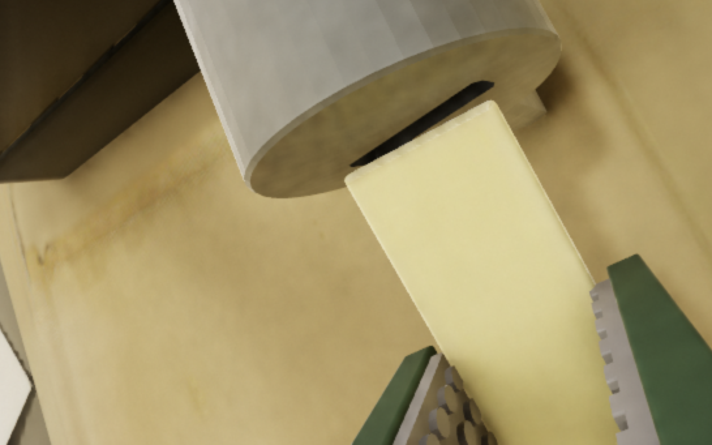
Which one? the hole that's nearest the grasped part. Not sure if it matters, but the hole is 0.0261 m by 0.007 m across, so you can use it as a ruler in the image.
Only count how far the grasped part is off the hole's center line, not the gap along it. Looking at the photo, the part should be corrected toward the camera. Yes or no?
No
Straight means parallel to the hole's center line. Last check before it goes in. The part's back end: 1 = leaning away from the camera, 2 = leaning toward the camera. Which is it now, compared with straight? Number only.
1
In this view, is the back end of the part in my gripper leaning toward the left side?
No
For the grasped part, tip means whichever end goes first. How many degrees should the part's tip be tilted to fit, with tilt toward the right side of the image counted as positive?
4°
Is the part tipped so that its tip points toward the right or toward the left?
Its tip points toward the left.
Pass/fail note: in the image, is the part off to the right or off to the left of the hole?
Off to the left
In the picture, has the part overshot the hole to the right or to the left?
It has overshot to the left.
